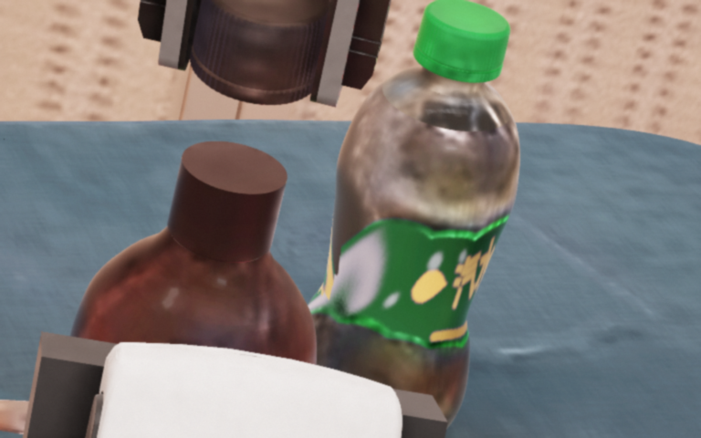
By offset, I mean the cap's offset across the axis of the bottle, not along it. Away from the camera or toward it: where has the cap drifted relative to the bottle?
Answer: Toward it

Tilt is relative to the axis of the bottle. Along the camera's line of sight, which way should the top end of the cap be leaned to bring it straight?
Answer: Away from the camera

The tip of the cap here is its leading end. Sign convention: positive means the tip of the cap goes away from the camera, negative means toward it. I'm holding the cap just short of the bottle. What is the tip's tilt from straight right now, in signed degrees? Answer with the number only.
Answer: 7
